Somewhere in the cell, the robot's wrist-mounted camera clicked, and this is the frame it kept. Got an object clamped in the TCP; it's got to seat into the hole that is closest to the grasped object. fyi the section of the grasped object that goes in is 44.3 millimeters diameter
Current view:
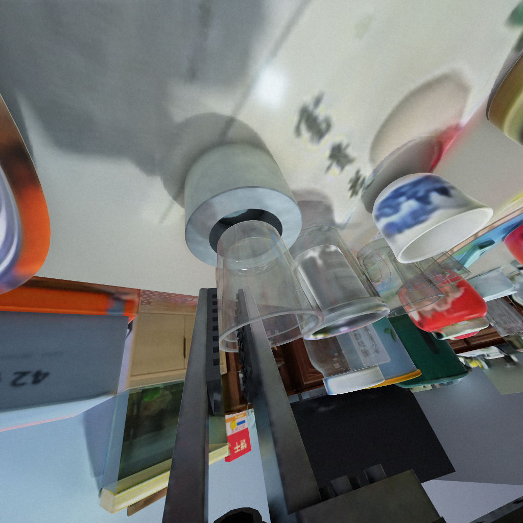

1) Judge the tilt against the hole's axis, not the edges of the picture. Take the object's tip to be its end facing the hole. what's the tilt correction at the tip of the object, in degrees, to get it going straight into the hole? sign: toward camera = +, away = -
+3°
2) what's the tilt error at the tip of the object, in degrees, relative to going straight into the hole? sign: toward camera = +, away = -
-3°
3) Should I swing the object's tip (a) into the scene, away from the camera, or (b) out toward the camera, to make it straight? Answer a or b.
b
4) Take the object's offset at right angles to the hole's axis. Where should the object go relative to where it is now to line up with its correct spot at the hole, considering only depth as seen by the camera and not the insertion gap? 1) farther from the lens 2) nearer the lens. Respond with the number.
2
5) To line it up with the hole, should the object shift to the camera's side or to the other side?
the camera's side
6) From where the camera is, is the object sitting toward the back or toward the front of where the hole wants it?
back
